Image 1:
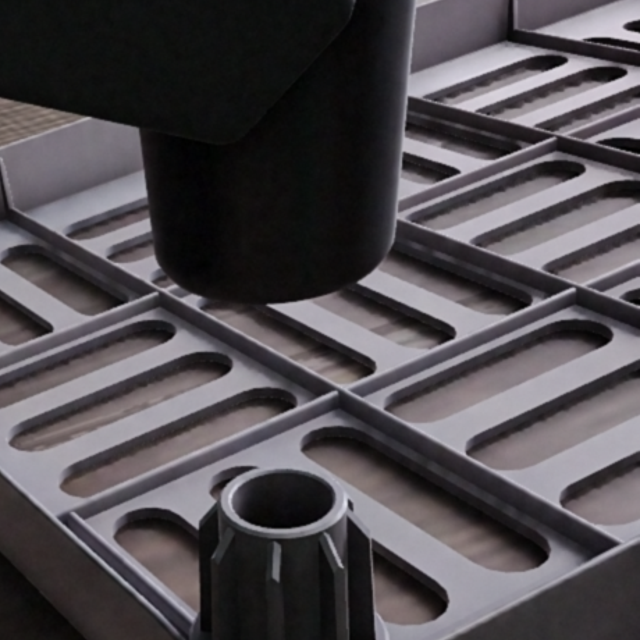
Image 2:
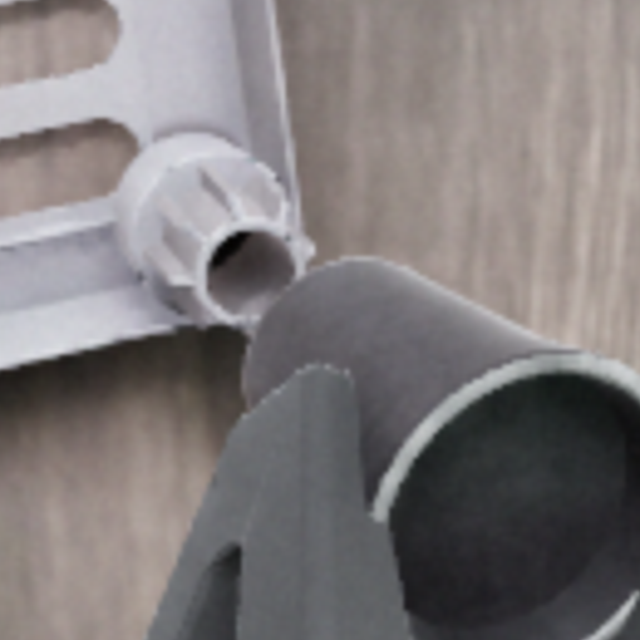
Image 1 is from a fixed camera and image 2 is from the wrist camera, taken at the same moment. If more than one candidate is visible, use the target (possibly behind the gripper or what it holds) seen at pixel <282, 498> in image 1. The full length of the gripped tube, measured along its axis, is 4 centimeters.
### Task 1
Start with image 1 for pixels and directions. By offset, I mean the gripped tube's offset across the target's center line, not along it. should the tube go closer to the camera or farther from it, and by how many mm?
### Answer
farther from the camera, 2.7 mm
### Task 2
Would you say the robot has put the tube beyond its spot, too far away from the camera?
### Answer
No
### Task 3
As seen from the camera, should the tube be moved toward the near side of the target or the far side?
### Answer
far
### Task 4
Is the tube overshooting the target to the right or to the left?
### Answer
left
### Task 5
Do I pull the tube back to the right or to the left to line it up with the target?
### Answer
right
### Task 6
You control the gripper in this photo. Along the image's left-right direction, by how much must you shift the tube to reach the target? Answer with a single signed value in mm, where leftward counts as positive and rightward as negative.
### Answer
-0.6 mm
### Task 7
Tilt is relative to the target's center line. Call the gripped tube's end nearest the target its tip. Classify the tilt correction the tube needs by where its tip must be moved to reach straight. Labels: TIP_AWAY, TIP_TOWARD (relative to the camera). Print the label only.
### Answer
TIP_TOWARD
